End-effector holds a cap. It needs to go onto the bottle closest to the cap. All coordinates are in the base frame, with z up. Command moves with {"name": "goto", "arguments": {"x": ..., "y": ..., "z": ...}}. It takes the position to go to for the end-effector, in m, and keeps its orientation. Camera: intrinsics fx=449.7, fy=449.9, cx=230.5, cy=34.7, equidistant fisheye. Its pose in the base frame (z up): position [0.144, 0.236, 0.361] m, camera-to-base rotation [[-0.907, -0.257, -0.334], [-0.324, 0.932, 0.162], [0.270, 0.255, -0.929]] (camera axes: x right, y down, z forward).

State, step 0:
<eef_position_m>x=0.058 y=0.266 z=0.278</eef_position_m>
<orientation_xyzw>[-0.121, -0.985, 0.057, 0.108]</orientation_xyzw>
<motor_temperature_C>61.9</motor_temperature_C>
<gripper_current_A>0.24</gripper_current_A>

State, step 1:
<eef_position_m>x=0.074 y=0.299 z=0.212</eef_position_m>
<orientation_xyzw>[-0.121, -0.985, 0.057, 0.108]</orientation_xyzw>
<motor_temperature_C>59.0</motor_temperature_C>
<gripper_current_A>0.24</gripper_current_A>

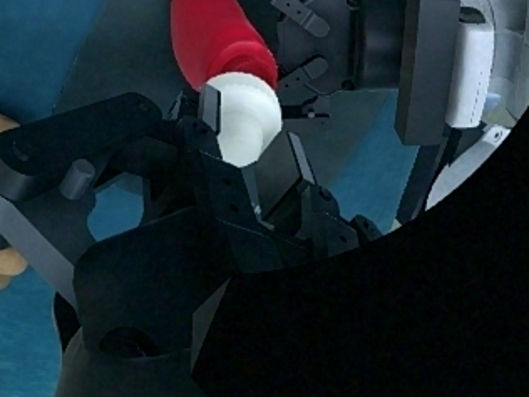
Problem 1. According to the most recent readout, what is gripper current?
0.24 A
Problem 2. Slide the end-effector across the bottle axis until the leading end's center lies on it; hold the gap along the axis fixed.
{"name": "goto", "arguments": {"x": 0.053, "y": 0.298, "z": 0.212}}
